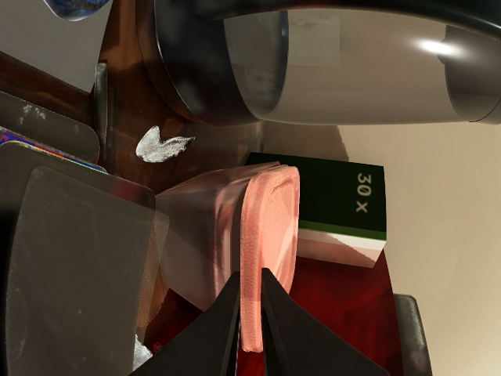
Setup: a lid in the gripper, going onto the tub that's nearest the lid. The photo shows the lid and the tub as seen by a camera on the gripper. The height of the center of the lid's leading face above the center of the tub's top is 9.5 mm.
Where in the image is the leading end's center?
[271, 249]
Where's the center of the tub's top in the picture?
[260, 241]
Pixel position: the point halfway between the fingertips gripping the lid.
[250, 279]
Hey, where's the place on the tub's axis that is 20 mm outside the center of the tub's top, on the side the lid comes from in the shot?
[289, 246]
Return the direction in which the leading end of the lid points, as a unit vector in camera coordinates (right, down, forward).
[-0.94, -0.06, 0.33]
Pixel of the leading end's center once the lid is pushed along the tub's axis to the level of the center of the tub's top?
[257, 246]
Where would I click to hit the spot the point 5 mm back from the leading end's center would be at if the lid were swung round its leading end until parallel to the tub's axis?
[278, 251]
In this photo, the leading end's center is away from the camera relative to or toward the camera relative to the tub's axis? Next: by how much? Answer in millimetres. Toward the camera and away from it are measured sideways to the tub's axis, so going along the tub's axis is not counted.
Hard to tell from this view: somewhere between 14 mm toward and 2 mm toward. I'd look again from closer, or from another side.
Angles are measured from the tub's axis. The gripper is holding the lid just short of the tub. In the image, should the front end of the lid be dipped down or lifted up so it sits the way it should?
up
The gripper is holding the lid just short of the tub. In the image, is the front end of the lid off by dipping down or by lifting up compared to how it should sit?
down
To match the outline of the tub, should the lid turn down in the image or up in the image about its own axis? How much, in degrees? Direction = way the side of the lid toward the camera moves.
Down, 8°
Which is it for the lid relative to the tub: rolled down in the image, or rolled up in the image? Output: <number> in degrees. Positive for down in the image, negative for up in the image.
-8
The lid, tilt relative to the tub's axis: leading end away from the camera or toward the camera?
Away
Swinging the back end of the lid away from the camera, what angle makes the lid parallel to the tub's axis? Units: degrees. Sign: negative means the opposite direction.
2
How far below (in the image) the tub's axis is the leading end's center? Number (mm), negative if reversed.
4
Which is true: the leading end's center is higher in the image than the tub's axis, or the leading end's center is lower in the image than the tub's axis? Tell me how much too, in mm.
Lower, 4 mm
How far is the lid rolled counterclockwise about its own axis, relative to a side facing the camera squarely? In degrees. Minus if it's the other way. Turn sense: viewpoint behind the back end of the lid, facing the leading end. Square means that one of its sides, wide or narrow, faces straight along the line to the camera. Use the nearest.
23
